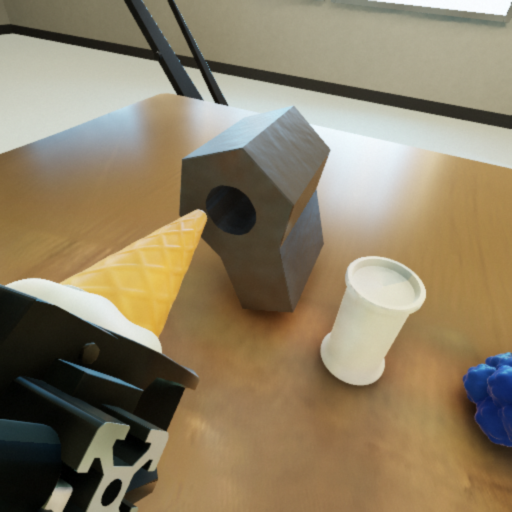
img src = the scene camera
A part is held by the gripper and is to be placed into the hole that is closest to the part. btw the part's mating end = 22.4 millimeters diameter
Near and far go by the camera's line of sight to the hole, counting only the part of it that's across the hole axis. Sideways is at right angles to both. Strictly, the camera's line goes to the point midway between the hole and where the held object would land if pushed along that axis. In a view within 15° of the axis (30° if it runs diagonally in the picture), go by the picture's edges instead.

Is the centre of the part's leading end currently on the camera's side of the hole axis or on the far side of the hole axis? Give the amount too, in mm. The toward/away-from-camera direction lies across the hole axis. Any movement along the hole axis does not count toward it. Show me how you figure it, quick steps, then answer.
Leading end at [202, 213], hole at [230, 211]
Gap along the axis ≈ 18.6 mm
Pushed straight in, it lands at [225, 191]
Its miss has a component of 10.6 px towards the camera
Scale that way ≈ 1.89 px/mm
Offset = 10.6 / 1.89 = 5.6 mm
Answer: Camera's side, 5.6 mm

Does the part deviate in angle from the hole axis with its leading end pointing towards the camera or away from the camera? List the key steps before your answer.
If it were straight, the part would be seen about 44° from end-on
It's seen about 46° from end-on
Its rear end leans 46 - 44 = 2° away from the camera, so its leading end points towards the camera
Answer: Towards

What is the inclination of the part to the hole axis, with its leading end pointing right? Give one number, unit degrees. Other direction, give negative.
-3
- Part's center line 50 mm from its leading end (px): [109, 317]
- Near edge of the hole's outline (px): [246, 195]
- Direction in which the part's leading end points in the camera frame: [0.37, -0.62, 0.69]
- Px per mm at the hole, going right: 2.4
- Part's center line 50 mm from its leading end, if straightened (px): [103, 309]
